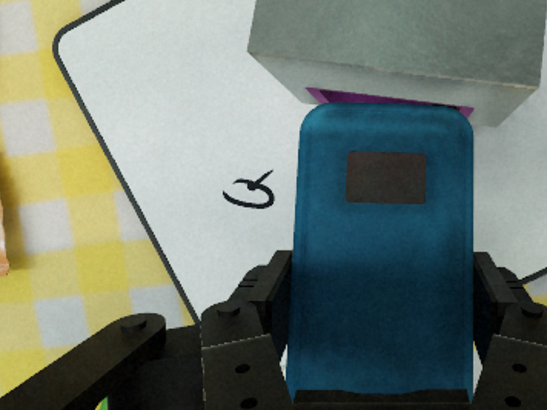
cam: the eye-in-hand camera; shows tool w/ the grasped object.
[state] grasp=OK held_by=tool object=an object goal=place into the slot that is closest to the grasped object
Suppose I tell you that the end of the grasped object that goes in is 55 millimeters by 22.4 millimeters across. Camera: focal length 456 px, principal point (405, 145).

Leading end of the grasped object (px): (388, 109)
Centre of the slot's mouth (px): (390, 105)
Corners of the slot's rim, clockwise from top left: (318, 89), (460, 107), (455, 118), (329, 103)
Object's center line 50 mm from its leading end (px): (383, 260)
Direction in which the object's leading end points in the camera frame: [0.02, -0.99, 0.14]
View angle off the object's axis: 78 degrees
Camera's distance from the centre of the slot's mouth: 18.9 cm
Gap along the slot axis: 9 mm
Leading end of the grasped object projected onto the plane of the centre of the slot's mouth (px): (391, 84)

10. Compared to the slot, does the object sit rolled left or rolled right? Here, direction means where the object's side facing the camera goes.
Right

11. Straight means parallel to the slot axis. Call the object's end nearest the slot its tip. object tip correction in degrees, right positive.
6

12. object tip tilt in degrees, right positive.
-6

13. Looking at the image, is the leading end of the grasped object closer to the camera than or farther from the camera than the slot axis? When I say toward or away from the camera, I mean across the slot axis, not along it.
Closer
